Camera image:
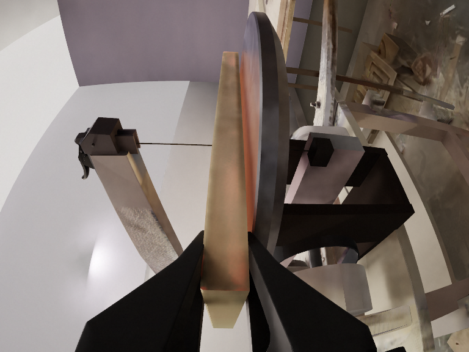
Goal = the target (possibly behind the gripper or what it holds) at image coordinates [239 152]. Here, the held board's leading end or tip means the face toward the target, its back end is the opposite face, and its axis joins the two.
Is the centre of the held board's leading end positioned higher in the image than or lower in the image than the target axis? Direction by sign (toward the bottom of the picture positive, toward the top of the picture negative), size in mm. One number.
17.4
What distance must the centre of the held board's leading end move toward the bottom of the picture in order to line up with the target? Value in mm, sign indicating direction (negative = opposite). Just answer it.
-17.4
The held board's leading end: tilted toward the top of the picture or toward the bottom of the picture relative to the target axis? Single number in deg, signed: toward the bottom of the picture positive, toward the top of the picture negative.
-0.6
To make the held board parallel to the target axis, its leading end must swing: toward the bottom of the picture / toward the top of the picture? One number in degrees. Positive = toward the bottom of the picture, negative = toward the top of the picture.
0.6
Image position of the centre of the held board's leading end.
(236, 171)
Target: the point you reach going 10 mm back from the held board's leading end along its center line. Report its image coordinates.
(224, 171)
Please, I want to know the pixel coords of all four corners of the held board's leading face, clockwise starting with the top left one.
(238, 52), (249, 288), (232, 331), (232, 142)
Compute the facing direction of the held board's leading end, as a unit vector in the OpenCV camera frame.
[1.00, 0.03, 0.04]
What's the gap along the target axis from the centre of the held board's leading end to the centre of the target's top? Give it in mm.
2.5 mm
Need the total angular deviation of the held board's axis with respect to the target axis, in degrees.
0.7°
